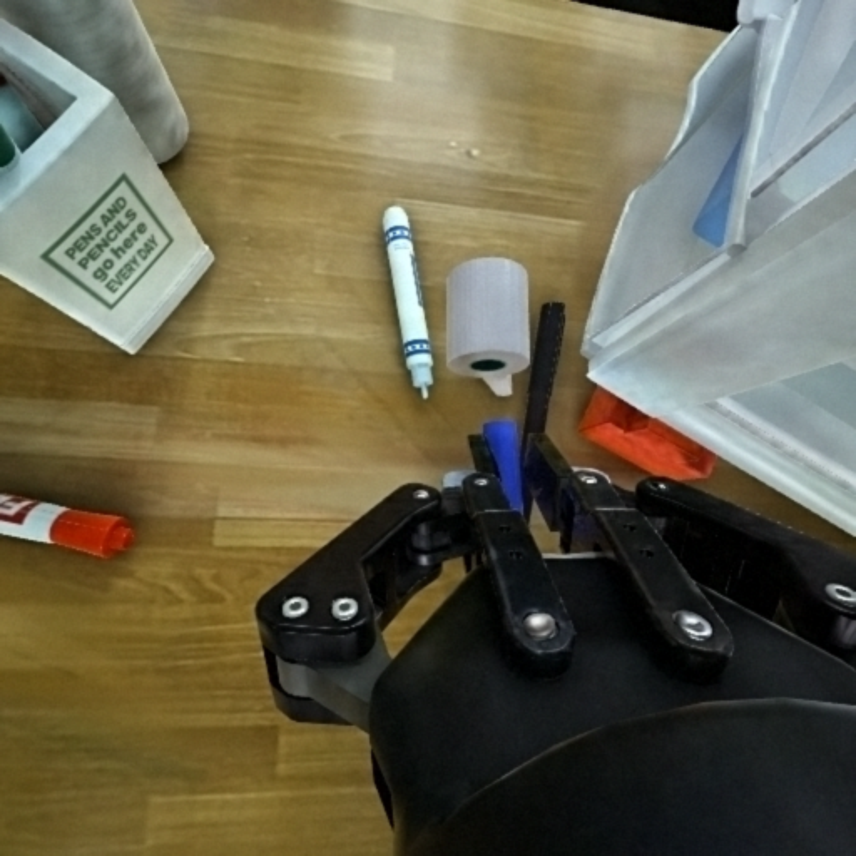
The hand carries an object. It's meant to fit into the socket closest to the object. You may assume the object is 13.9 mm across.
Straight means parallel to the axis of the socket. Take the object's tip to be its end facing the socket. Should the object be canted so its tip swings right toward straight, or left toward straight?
Right

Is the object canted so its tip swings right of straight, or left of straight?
Left

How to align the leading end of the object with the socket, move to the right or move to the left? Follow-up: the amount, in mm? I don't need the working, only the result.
left, 4.3 mm

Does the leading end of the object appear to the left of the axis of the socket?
no

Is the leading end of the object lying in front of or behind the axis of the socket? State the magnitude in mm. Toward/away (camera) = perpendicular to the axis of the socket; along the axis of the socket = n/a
Can't tell exactly from this view: probably between 13.0 mm in front and 3.0 mm in front. A closer look or another angle would help.

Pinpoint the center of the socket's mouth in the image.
(487, 365)

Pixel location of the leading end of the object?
(498, 423)

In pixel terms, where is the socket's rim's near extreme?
(487, 359)

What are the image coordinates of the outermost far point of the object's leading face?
(498, 427)

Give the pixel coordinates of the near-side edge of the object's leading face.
(499, 420)

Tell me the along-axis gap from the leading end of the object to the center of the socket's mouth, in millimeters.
27.5 mm

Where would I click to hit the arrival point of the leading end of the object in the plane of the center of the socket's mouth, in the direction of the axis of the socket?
(497, 360)

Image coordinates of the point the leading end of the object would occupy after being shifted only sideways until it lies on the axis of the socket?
(488, 426)
